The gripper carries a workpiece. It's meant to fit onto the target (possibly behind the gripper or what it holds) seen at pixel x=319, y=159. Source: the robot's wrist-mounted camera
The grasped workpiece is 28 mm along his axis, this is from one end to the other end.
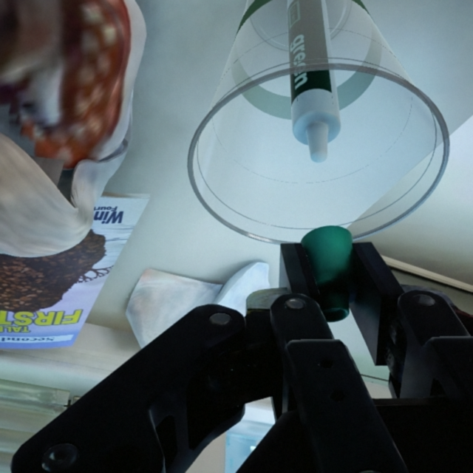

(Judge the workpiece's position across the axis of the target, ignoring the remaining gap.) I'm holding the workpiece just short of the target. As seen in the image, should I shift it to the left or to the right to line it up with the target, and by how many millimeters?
To the right, 0.6 mm
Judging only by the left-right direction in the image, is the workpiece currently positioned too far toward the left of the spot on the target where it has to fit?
Yes
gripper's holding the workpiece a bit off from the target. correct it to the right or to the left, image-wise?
to the right
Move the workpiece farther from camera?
No
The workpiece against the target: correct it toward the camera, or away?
toward the camera
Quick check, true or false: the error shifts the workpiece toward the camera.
False
